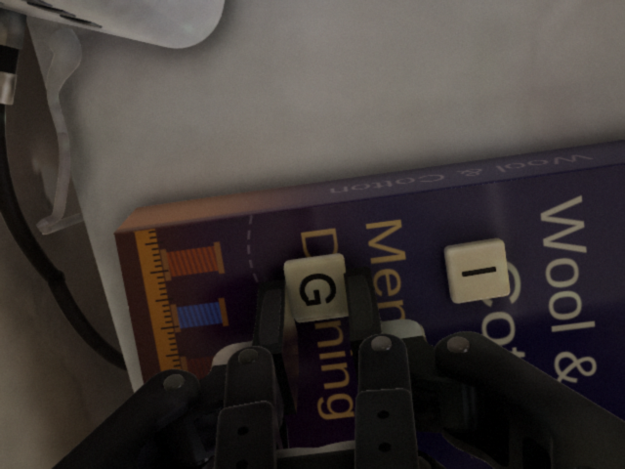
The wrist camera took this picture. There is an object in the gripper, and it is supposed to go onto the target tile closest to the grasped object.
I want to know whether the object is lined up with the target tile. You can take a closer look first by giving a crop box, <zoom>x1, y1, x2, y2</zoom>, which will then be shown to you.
<zoom>250, 200, 410, 360</zoom>
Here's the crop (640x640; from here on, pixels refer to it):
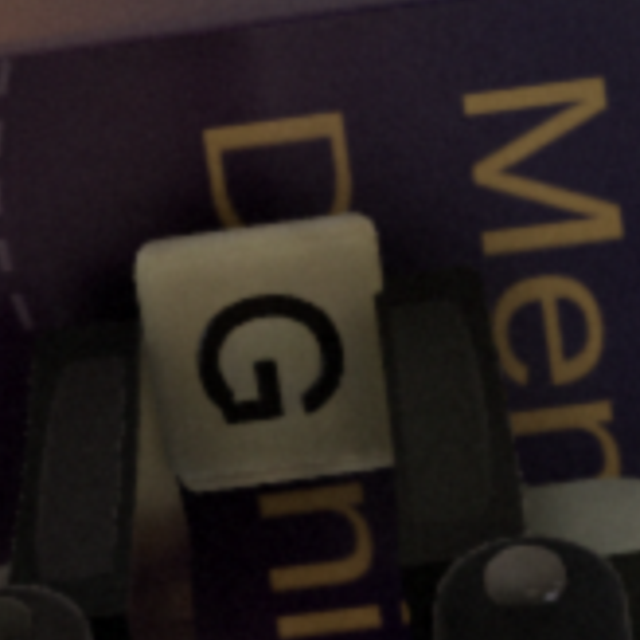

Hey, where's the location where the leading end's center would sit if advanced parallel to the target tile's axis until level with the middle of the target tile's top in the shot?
(272, 321)

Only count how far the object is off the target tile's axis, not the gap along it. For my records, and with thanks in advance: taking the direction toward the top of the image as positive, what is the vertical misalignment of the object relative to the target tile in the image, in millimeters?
+4 mm

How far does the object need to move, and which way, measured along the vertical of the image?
4 mm toward the bottom

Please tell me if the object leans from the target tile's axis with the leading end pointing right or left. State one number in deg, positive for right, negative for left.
-1

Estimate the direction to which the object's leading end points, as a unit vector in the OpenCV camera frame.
[0.02, -0.26, 0.97]

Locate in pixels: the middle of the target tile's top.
(276, 371)

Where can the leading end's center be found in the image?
(270, 338)

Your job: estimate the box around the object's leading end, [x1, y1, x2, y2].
[133, 208, 403, 465]

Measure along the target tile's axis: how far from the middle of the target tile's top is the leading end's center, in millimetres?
Hard to tell when looking along the axis: about 0 to 13 mm. A side view would help.

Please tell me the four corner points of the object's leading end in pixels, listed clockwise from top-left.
(133, 241), (372, 208), (403, 434), (170, 465)

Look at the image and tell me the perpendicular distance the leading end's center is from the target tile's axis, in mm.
4
